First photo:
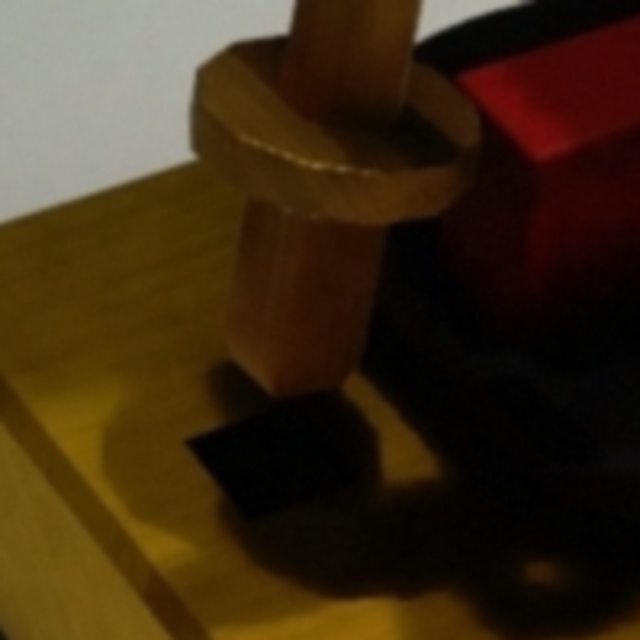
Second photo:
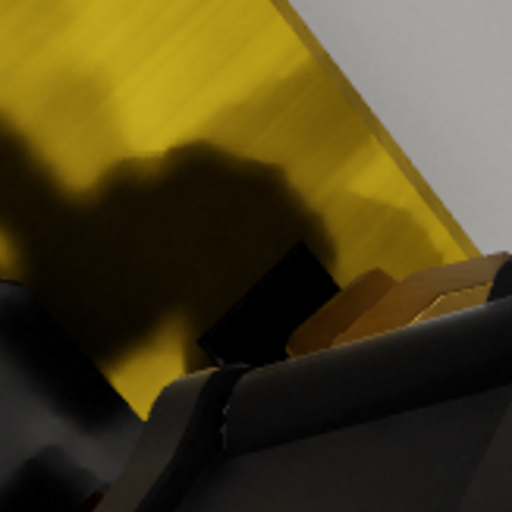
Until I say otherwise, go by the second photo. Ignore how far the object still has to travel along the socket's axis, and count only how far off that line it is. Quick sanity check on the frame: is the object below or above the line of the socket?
Above
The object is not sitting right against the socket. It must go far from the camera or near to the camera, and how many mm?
Far from the camera, by 1.2 mm.
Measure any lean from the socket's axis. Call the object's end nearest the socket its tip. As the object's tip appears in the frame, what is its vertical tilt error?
Tip tilted up
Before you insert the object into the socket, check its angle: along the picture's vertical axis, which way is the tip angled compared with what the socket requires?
Up
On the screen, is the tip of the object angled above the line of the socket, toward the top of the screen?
Yes
